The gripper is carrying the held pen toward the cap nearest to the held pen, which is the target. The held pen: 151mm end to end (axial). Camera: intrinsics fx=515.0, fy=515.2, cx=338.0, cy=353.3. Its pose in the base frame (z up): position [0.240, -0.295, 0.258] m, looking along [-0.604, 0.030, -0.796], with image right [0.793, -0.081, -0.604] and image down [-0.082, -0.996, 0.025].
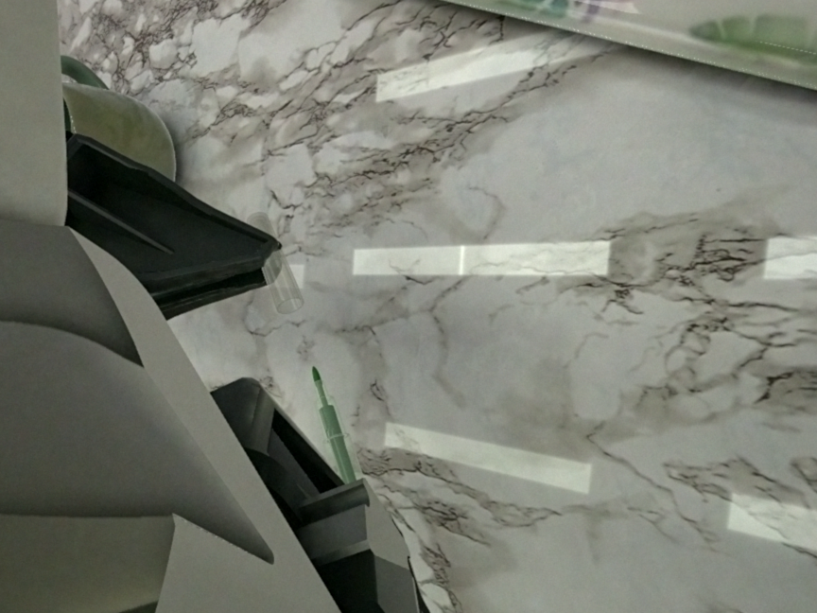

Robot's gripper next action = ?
Tilt the held pen's back end 4 degrees right, pivoting on its leading end. Shift the held pen 6.5 mm closer to the camera. Then push it straight in.

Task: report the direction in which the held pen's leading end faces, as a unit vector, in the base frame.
[-0.40, 0.91, -0.16]

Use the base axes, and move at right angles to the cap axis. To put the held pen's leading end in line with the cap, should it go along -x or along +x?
+x

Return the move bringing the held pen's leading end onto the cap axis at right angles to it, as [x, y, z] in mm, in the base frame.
[3.6, 2.4, 4.9]

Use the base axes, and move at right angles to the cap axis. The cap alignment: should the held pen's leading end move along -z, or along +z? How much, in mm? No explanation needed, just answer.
+z, 4.9 mm
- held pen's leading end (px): (313, 366)
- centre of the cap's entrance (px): (290, 305)
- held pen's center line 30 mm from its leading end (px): (338, 447)
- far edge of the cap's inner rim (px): (292, 311)
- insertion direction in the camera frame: [-0.36, -0.85, 0.39]
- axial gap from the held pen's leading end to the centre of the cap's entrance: 22.1 mm
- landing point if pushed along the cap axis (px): (292, 314)
